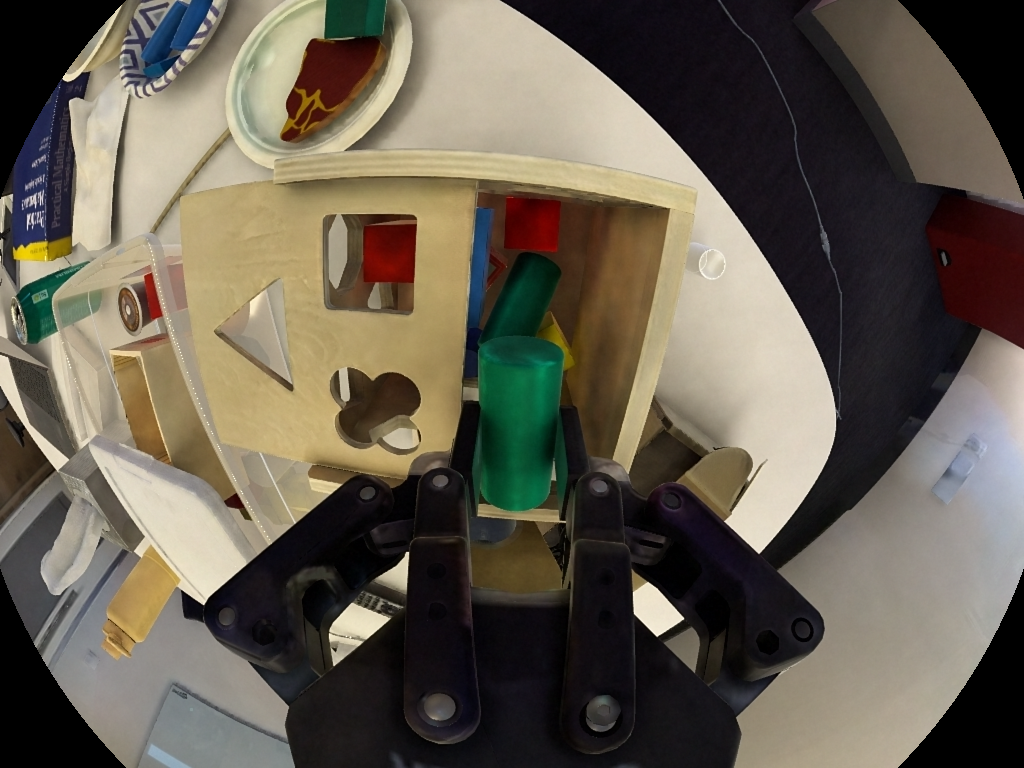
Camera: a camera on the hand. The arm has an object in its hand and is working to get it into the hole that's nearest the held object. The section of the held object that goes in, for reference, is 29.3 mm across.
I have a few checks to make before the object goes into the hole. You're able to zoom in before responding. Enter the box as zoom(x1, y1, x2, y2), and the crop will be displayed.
zoom(330, 270, 770, 710)
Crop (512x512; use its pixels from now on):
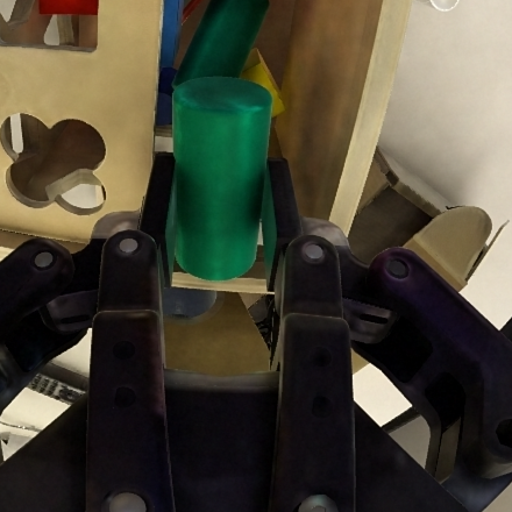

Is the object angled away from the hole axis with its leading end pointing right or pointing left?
Right

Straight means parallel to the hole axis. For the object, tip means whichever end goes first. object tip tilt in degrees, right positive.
5

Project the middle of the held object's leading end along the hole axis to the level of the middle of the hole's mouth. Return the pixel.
(204,320)

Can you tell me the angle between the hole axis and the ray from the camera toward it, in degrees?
43°

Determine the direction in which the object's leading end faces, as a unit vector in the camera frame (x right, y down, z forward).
[-0.03, 0.90, 0.44]

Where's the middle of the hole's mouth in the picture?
(181,290)

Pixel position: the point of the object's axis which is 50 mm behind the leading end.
(220,123)

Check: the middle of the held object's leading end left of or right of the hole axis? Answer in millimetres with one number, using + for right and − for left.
11.4

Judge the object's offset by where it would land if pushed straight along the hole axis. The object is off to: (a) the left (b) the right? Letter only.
b

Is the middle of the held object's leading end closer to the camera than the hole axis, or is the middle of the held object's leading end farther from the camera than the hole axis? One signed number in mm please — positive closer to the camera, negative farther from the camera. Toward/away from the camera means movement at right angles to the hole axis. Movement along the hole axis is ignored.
15.7

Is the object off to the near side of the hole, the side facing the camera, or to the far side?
near

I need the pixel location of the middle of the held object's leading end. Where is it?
(215,253)
